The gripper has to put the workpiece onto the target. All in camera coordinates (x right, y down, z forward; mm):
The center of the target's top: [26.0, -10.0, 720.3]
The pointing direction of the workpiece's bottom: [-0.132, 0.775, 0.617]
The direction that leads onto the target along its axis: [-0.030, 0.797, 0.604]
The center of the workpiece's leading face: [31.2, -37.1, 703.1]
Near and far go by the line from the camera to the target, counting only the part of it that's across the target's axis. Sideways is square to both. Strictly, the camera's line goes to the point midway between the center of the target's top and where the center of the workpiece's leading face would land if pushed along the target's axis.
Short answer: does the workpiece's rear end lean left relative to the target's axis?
No
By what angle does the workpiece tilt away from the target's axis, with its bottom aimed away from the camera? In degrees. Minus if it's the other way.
+1
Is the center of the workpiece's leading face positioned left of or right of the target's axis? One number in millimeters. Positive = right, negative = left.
+4
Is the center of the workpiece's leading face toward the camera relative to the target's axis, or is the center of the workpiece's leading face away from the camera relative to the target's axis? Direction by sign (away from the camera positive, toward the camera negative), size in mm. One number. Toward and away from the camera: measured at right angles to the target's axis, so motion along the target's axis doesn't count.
+3
